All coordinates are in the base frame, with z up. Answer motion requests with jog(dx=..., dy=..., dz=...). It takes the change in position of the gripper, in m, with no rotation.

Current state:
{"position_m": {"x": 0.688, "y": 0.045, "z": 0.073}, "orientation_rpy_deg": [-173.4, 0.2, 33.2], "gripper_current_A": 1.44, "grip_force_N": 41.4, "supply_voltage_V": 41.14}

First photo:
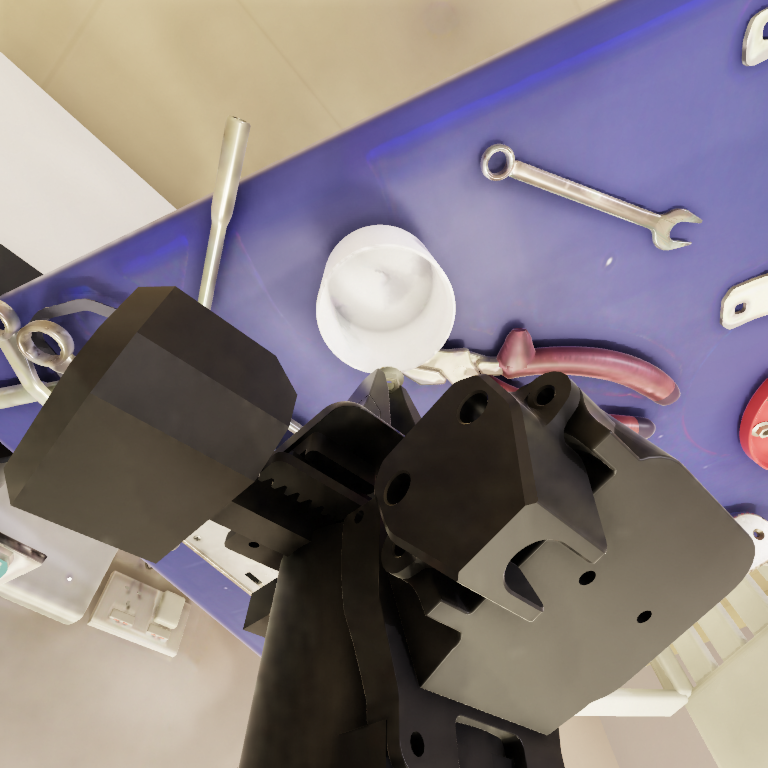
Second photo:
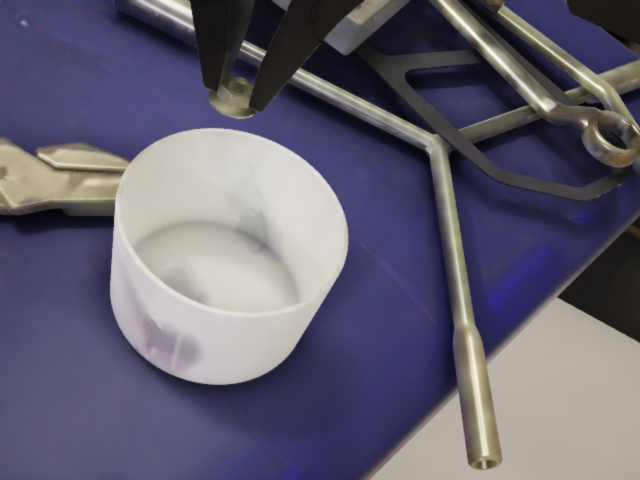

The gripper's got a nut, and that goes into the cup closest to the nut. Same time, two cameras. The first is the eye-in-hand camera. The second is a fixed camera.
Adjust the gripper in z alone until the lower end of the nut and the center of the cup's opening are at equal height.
jog(dx=0.000, dy=0.000, dz=-0.026)

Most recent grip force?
41.4 N
